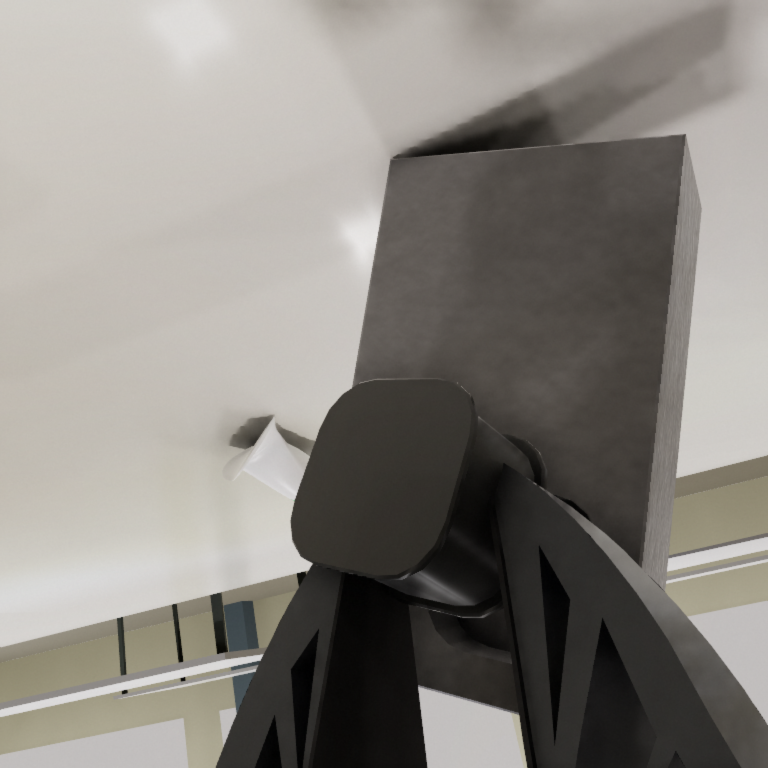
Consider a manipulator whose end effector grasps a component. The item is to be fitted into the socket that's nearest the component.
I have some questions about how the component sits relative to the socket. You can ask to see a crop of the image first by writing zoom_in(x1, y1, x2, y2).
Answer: zoom_in(250, 318, 700, 768)
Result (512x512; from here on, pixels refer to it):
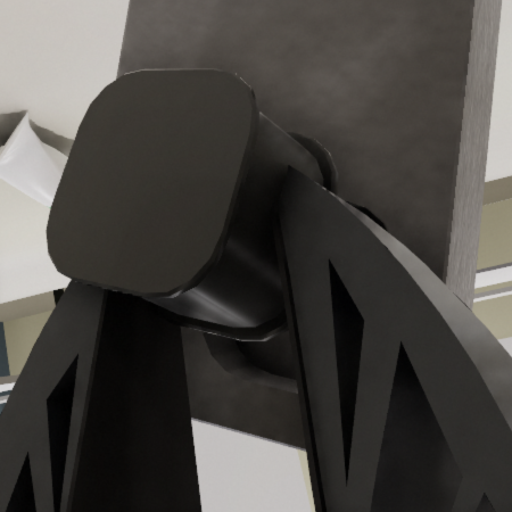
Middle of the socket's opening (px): (294, 290)
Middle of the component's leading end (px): (240, 232)
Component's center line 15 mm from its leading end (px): (173, 191)
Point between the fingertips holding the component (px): (186, 180)
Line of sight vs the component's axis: 38°
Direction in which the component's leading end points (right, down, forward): [0.60, 0.44, 0.67]
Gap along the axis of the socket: 0.0284 m
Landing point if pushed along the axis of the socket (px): (305, 242)
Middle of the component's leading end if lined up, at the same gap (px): (227, 290)
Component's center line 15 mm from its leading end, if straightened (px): (193, 224)
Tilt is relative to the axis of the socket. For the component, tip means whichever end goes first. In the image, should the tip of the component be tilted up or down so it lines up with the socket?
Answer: up
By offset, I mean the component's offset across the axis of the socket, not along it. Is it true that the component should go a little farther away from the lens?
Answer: Yes
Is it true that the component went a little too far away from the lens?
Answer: No
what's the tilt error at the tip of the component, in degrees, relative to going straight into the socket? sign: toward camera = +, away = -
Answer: +13°
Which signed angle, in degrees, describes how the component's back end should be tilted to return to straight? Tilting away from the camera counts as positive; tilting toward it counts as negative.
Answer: -13°
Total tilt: 19°
